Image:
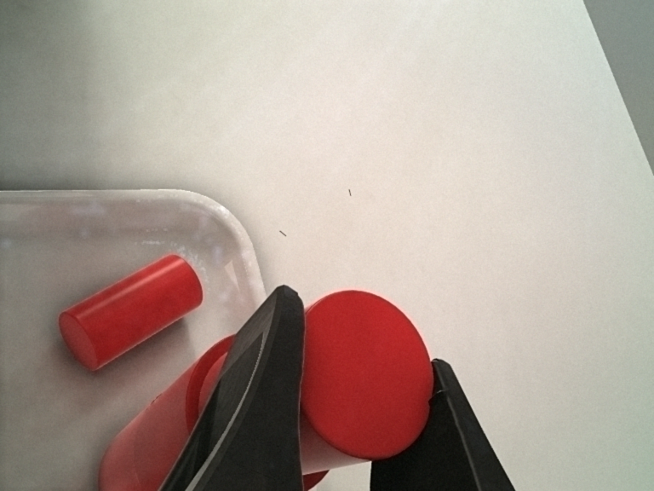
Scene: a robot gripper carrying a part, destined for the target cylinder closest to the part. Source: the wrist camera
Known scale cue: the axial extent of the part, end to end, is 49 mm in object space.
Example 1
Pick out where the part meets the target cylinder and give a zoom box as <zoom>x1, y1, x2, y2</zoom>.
<zoom>100, 191, 400, 491</zoom>
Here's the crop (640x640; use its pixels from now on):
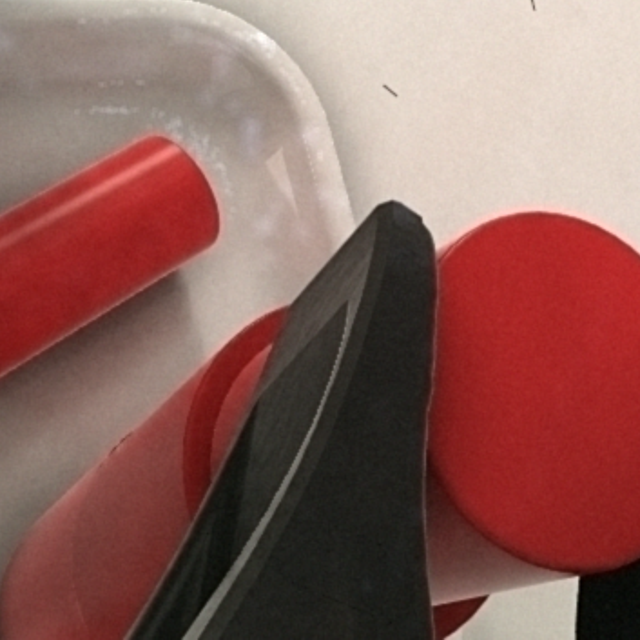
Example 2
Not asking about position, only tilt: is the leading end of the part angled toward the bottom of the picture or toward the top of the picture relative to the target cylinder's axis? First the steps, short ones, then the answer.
Leading end at (346, 468)
30 mm back along its center line: (470, 421)
If it were straight, that would be at (460, 392)
The difference has a component of 26.1 px toward the bottom of the picture
At about 9.11 px/mm, that's 26.1 / 9.11 = 2.9 mm
Its back end leans asin(2.9 / 30) = 6° that way, so its leading end points toward the top of the picture
Answer: Up
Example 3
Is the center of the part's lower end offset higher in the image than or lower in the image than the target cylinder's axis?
Lower
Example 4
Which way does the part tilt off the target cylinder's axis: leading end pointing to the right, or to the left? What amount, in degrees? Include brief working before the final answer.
Leading end at (346, 468)
30 mm back along its center line: (470, 421)
If it were straight, that would be at (460, 392)
The difference has a component of 11.1 px to the right
At about 8.53 px/mm, that's 11.1 / 8.53 = 1.3 mm
Its back end leans asin(1.3 / 30) = 2° that way, so its leading end points to the left
Answer: Left, 2°
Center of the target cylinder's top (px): (360, 469)
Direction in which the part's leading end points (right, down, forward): [-0.50, 0.34, 0.79]
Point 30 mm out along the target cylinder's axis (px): (474, 395)
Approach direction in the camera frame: [-0.47, 0.44, 0.77]
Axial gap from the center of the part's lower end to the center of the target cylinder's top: 2.5 mm
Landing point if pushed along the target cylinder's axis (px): (338, 474)
